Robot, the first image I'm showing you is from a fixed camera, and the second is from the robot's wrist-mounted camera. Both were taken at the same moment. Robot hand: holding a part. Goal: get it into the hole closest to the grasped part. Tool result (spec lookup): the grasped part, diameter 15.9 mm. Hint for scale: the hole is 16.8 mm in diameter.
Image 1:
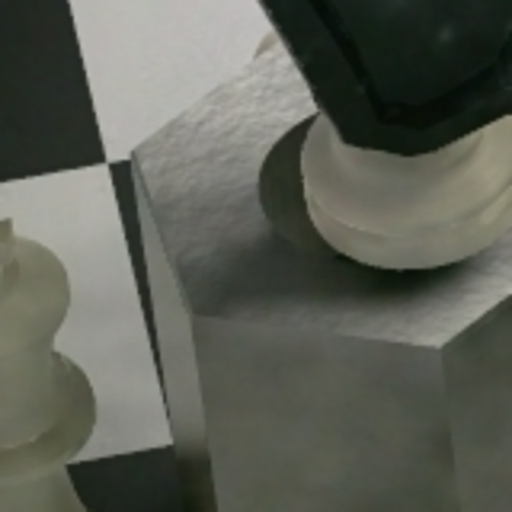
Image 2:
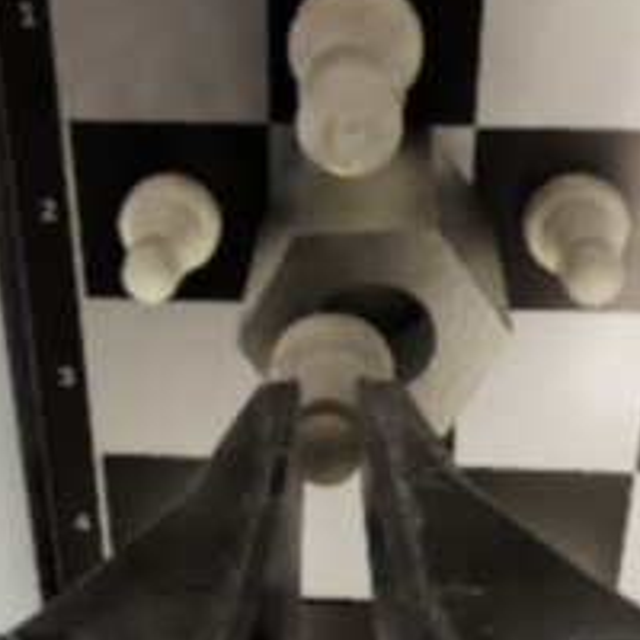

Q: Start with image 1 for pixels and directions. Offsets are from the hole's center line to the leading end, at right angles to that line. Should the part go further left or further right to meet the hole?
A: left
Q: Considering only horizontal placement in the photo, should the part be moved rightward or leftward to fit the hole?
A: It should be moved leftward.
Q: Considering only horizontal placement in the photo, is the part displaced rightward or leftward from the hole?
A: It's displaced rightward.
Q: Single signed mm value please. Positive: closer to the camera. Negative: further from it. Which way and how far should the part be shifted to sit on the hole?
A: -5
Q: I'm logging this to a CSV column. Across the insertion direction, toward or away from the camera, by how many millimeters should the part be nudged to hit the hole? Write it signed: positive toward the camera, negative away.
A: -5
